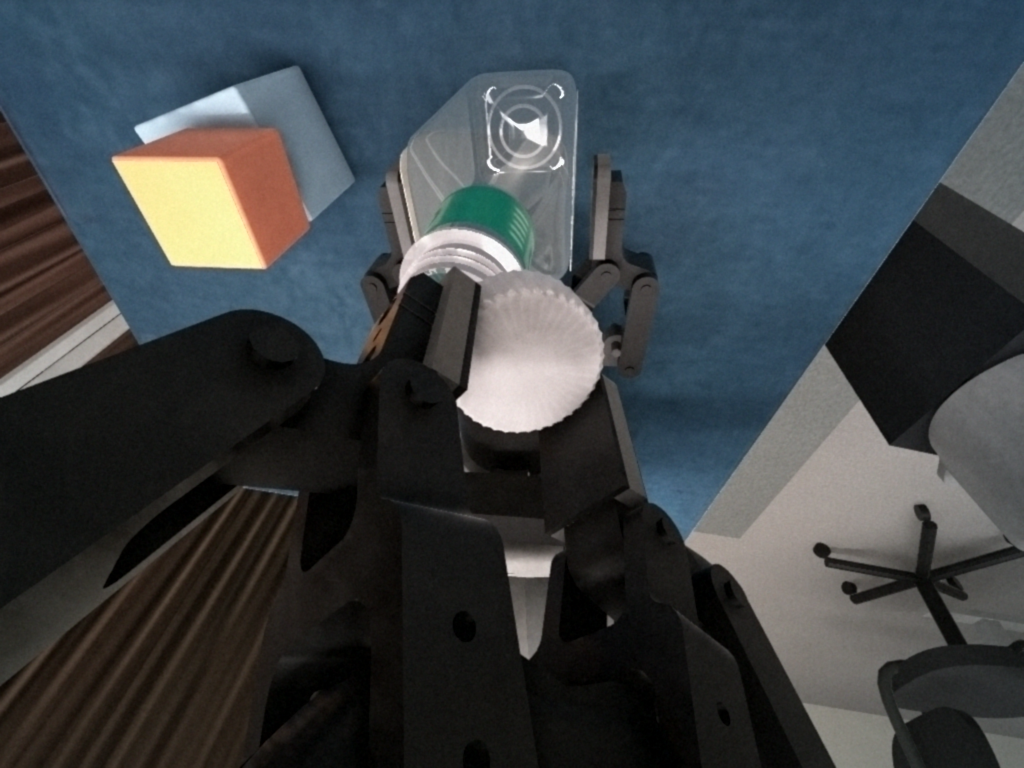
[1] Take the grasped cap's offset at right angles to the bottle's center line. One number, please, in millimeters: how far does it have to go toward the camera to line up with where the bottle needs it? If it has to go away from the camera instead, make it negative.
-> -5.6 mm
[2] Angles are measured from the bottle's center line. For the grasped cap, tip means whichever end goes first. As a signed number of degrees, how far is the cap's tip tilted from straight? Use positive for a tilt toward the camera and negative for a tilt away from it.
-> -17°
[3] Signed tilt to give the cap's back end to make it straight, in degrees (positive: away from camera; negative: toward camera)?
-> +17°
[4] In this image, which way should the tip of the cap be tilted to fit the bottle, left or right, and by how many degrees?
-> Right, 12 degrees
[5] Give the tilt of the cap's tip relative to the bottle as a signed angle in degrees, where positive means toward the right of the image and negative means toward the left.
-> -12°
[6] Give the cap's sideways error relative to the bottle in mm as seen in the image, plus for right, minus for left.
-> +17.3 mm
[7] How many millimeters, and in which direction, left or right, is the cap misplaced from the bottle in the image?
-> 17.3 mm, right
